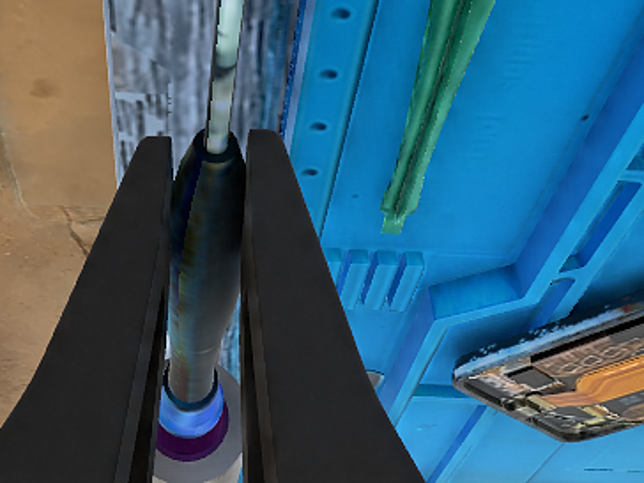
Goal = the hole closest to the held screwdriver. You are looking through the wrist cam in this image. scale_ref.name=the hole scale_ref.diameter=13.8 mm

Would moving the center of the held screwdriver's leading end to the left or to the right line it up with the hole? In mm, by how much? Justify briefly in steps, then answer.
Leading end at [188, 402], hole at [186, 417]
Gap along the axis ≈ 7.6 mm
Pushed straight in, it lands at [186, 418]
Its miss has a component of 0.2 px to the left
Scale that way ≈ 5.25 px/mm
Offset = 0.2 / 5.25 = 0.0 mm
Answer: 0.0 mm
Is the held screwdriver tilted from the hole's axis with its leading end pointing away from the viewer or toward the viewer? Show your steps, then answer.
Leading end at [188, 402]
50 mm back along its center line: [200, 286]
If it were straight, that would be at [203, 260]
The difference has a component of 25.2 px toward the viewer
At about 6.45 px/mm, that's 25.2 / 6.45 = 3.9 mm
Its rear end leans asin(3.9 / 50) = 4° that way, so its leading end points away from the viewer
Answer: Away
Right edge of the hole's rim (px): [223, 421]
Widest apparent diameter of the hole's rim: 74 px
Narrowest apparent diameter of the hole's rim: 73 px
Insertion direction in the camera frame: [-0.08, 0.70, 0.71]
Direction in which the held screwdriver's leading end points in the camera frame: [-0.07, 0.64, 0.77]
